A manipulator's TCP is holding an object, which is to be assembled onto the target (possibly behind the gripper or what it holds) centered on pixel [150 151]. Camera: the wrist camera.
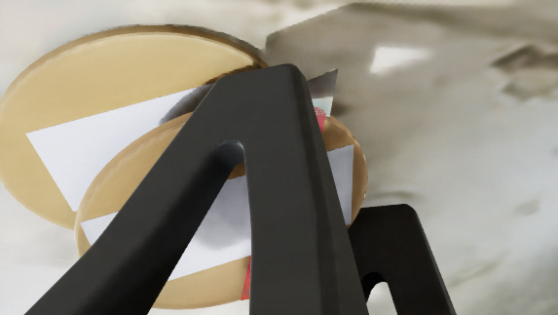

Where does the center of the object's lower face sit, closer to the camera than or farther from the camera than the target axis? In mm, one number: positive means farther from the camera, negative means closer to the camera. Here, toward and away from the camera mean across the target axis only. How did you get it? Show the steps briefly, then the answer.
Leading end at (228, 213), target at (150, 151)
Gap along the axis ≈ 12.1 mm
Pushed straight on, it lands at (218, 165)
Its miss has a component of 25.2 px farther from the camera
Scale that way ≈ 3.41 px/mm
Offset = 25.2 / 3.41 = 7.4 mm
=> 7.4
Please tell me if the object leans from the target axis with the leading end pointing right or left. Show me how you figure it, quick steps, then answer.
Leading end at (228, 213)
10 mm back along its center line: (242, 254)
If it were straight, that would be at (237, 257)
The difference has a component of 6.1 px right
At about 5.57 px/mm, that's 6.1 / 5.57 = 1.1 mm
Its tail end leans asin(1.1 / 10) = 6° that way, so its leading end points left
=> left
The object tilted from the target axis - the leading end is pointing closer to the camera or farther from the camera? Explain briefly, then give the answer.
Leading end at (228, 213)
10 mm back along its center line: (242, 254)
If it were straight, that would be at (237, 257)
The difference has a component of 1.2 px closer to the camera
At about 3.05 px/mm, that's 1.2 / 3.05 = 0.4 mm
Its tail end leans asin(0.4 / 10) = 2° that way, so its leading end points farther from the camera
=> farther
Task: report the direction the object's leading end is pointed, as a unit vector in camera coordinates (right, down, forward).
[-0.34, -0.71, 0.62]
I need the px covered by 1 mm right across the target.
5.4
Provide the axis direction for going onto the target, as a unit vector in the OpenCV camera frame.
[-0.24, -0.76, 0.61]
